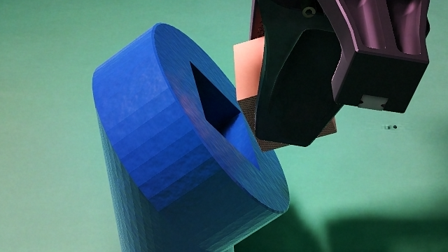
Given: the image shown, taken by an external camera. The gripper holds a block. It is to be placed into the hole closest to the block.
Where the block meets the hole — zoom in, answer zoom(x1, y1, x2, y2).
zoom(90, 0, 320, 230)
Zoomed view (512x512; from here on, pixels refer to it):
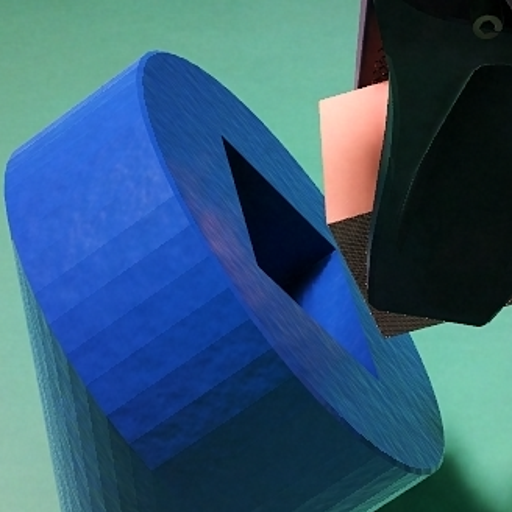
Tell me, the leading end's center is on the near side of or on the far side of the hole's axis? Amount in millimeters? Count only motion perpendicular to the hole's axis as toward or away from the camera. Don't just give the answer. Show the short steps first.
Leading end at (350, 220), hole at (299, 256)
Gap along the axis ≈ 10.3 mm
Pushed straight in, it lands at (302, 253)
Its miss has a component of 4.7 px to the far side
Scale that way ≈ 1.45 px/mm
Offset = 4.7 / 1.45 = 3.2 mm
So: 3.2 mm to the far side
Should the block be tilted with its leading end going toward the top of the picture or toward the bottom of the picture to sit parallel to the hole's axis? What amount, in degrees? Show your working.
Leading end at (350, 220)
10 mm back along its center line: (406, 204)
If it were straight, that would be at (398, 187)
The difference has a component of 18.7 px toward the bottom of the picture
At about 5.9 px/mm, that's 18.7 / 5.9 = 3.2 mm
Its rear end leans asin(3.2 / 10) = 19° that way, so its leading end points toward the top of the picture
So: 19° down
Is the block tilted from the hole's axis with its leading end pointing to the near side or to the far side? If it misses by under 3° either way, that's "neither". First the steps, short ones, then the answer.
If it were straight, the block would be seen about 77° from end-on
It's seen about 79° from end-on
Its rear end leans 79 - 77 = 2° to the far side, so its leading end points to the near side
So: neither
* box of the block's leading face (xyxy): [318, 100, 383, 340]
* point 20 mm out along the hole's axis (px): (394, 191)
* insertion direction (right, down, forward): [-0.80, 0.55, 0.26]
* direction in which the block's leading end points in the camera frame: [-0.94, 0.26, 0.22]
